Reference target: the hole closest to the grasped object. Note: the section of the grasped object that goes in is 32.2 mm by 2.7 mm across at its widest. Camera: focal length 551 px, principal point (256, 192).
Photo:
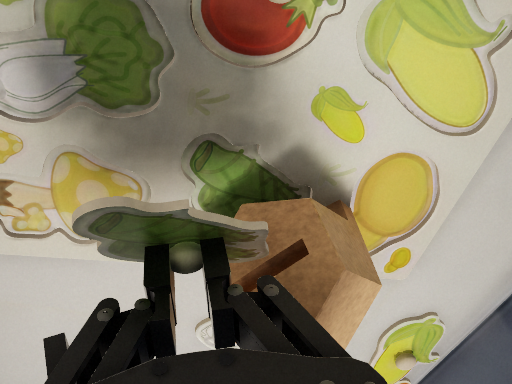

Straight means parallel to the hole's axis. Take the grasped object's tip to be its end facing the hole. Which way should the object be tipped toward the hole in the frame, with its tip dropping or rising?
dropping

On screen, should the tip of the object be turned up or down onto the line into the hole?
down

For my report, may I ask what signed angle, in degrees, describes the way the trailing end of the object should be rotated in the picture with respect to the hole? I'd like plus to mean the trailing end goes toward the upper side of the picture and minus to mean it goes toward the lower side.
+4°

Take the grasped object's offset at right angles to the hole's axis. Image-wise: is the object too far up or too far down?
Too far up

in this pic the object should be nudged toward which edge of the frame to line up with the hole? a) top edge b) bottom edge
b

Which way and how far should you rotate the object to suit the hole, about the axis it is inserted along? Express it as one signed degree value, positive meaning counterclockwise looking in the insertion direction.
+16°

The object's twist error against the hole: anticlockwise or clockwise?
The twist error is clockwise.

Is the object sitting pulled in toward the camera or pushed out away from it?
Pulled in toward the camera, 2.1 mm.

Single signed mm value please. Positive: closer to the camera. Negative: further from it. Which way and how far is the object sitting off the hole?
2.1
